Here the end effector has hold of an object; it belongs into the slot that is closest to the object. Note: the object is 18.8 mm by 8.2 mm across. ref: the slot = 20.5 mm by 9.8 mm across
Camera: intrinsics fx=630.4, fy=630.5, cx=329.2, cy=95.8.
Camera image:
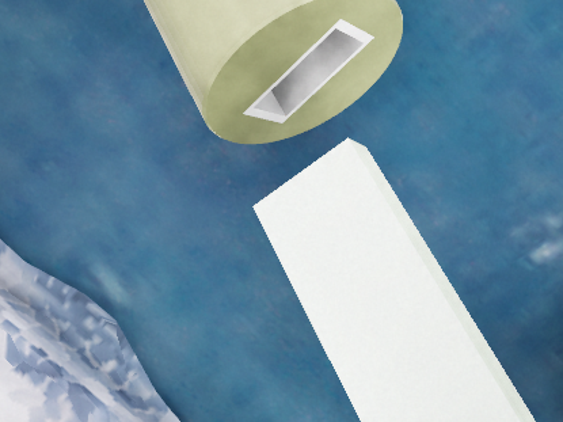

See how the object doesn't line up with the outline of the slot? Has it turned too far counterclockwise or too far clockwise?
clockwise
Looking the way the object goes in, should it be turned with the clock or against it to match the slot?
Against it
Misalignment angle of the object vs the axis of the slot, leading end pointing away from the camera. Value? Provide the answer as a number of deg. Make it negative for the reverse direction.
-3
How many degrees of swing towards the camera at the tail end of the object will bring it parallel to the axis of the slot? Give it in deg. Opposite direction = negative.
3
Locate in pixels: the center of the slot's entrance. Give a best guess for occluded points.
(309, 75)
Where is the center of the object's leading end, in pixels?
(310, 176)
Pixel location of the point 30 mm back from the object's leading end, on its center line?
(409, 352)
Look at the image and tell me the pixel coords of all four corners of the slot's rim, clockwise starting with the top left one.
(252, 107), (335, 28), (364, 43), (286, 116)
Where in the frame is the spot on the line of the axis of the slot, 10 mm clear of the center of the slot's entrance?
(336, 118)
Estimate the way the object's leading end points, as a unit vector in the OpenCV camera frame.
[-0.48, -0.78, 0.41]
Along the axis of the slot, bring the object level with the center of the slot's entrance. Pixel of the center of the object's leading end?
(264, 97)
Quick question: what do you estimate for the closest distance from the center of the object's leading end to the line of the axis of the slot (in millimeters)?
9 mm
